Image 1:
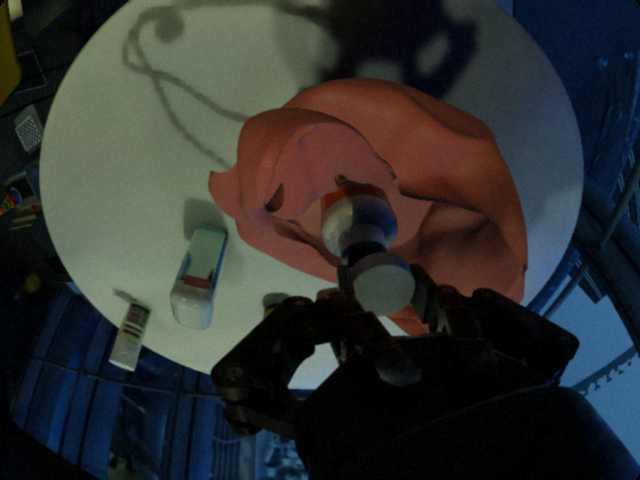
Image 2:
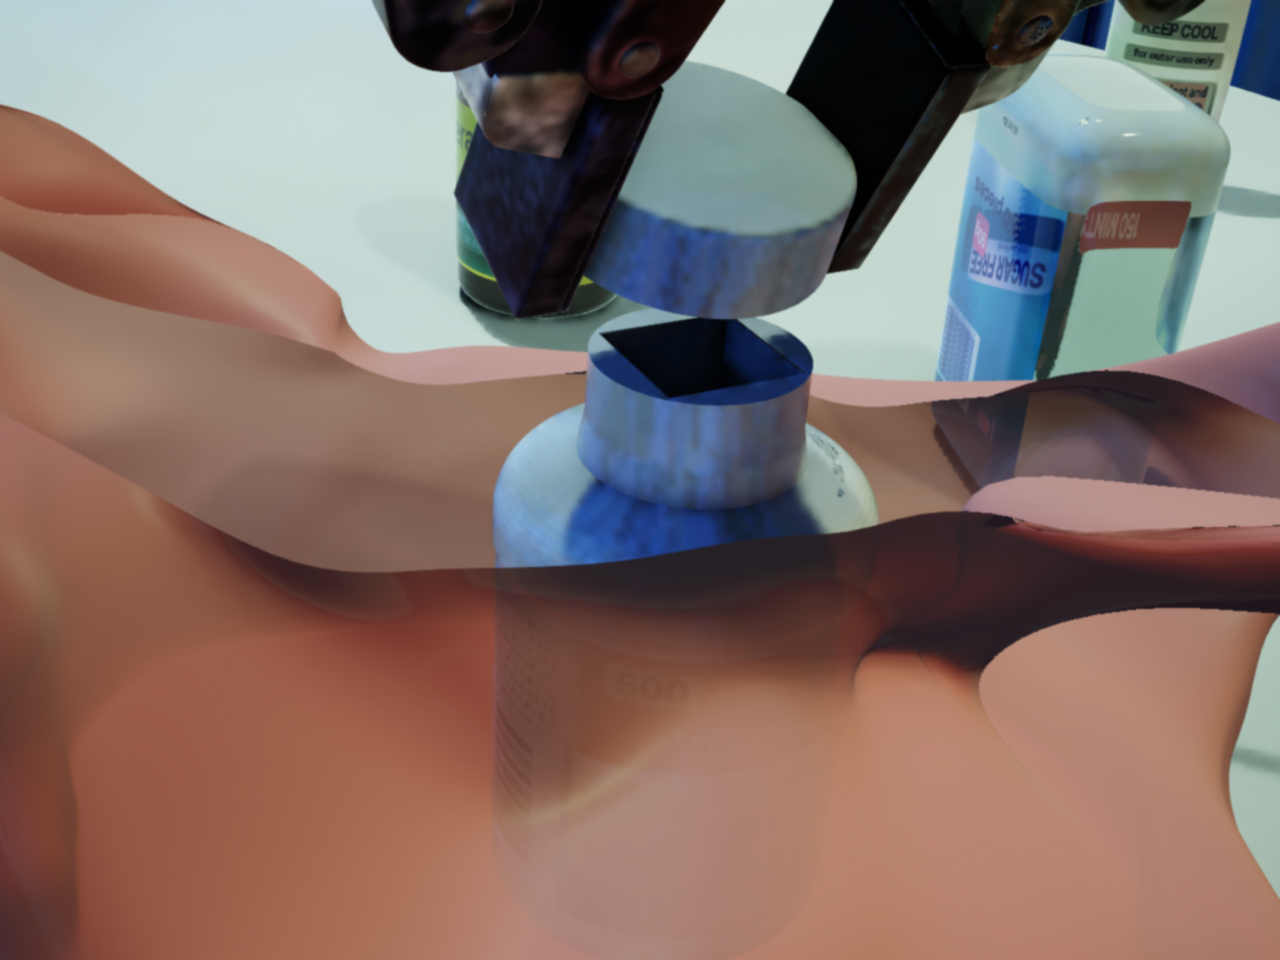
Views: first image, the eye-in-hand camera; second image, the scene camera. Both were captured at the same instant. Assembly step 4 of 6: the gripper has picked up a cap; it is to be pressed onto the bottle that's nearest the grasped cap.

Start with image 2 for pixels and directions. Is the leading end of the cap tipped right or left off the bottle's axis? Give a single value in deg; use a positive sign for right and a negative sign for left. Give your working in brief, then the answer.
Leading end at (681, 221)
10 mm back along its center line: (699, 154)
If it were straight, that would be at (686, 145)
The difference has a component of 13.9 px right
At about 8.08 px/mm, that's 13.9 / 8.08 = 1.7 mm
Its rear end leans asin(1.7 / 10) = 10° that way, so its leading end points left
Answer: -10
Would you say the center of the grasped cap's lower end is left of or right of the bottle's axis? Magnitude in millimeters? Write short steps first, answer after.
Leading end at (681, 221), bottle at (700, 352)
Gap along the axis ≈ 20.7 mm
Pushed straight on, it lands at (669, 366)
Its miss has a component of 29.4 px left
Scale that way ≈ 7.36 px/mm
Offset = 29.4 / 7.36 = 4.0 mm
Answer: 4.0 mm left
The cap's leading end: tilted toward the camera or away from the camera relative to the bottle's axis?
Away
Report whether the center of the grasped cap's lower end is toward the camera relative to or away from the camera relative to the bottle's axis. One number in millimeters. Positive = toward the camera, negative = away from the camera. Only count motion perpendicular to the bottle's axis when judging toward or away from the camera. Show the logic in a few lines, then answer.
Image 2: leading end at (681, 221), bottle at (700, 352)
Image 1: leading end at (379, 280), bottle at (364, 257)
Let g be the gap along the axis, d the offset away from image 2's camera, and s the offset to the right in image 2
s ≈ -4.0 mm
In image 2 it looks 16.4 mm out along the axis: 0.9 g + 0.43 d = 16.4
In image 1 it looks 6.5 mm across the axis (right is positive): -0.72 d - 0.69 s = 6.5
Solving: g = 20.7 mm, d = -5.2 mm
Answer: 5.2
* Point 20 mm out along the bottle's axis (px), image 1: (368, 281)
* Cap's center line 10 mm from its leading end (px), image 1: (382, 290)
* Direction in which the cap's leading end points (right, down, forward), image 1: [0.01, -0.48, 0.88]
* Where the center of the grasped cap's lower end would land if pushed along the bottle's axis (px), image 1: (373, 254)
